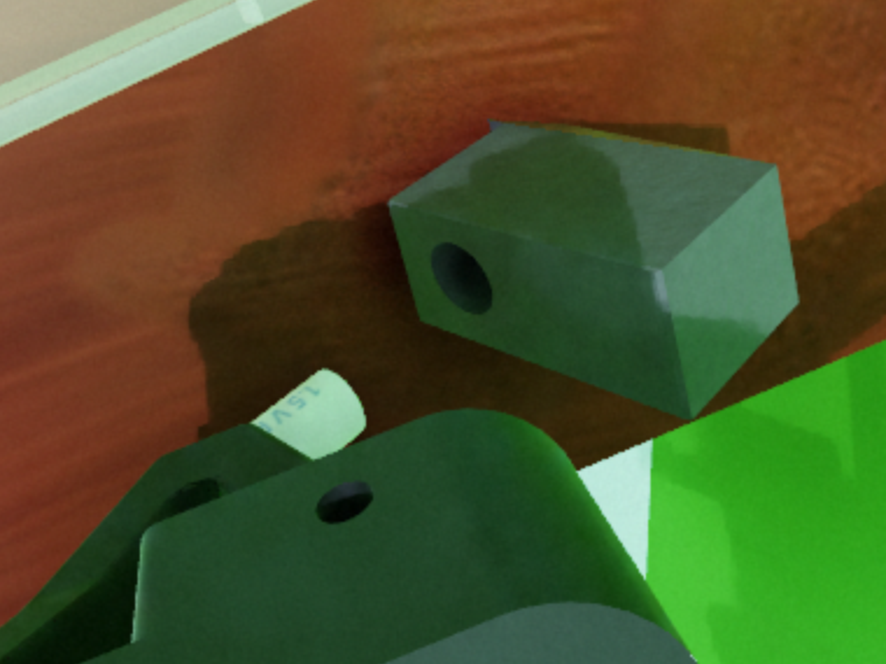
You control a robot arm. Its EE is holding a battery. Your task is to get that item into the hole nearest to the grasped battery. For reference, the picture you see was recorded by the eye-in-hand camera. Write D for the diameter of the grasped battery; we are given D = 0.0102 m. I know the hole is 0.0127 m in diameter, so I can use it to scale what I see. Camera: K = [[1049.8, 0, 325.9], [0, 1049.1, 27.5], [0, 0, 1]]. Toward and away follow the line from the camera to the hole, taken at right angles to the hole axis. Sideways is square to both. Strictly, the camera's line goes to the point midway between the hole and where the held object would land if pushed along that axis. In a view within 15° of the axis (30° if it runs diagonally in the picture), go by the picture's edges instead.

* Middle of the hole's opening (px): (460, 278)
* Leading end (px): (342, 398)
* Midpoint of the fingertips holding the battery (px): (224, 486)
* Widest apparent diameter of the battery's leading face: 74 px
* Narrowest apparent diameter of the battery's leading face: 31 px
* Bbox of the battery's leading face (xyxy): [318, 367, 368, 430]
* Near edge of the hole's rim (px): (479, 263)
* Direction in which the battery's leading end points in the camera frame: [0.73, -0.37, 0.58]
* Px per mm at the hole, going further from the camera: 3.5
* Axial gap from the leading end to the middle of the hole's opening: 27 mm
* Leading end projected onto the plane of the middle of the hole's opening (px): (464, 302)
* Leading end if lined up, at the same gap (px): (337, 374)
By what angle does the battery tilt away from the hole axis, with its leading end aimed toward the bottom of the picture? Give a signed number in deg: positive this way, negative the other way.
0
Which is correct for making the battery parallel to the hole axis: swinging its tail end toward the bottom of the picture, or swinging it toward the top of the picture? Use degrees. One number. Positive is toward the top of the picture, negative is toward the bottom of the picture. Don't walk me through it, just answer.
0
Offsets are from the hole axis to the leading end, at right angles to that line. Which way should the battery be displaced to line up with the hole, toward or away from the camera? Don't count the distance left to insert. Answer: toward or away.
toward
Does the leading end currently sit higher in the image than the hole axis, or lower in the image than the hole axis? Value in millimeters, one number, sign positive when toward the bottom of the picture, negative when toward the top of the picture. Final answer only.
3
